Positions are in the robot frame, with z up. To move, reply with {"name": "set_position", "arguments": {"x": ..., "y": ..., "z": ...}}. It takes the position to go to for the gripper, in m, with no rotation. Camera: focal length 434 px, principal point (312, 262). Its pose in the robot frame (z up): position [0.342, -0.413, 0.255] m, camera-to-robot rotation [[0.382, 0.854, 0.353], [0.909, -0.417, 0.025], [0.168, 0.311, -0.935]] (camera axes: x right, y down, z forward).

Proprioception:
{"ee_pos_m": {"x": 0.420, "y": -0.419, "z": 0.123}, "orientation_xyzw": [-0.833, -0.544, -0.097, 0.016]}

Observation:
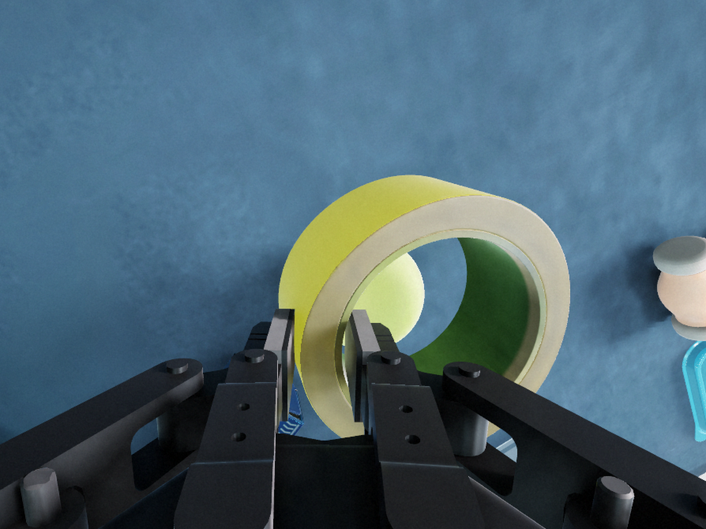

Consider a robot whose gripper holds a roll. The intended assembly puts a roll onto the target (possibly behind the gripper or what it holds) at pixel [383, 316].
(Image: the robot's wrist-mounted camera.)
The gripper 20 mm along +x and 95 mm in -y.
{"name": "set_position", "arguments": {"x": 0.440, "y": -0.514, "z": 0.123}}
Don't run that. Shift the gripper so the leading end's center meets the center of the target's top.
{"name": "set_position", "arguments": {"x": 0.440, "y": -0.425, "z": 0.109}}
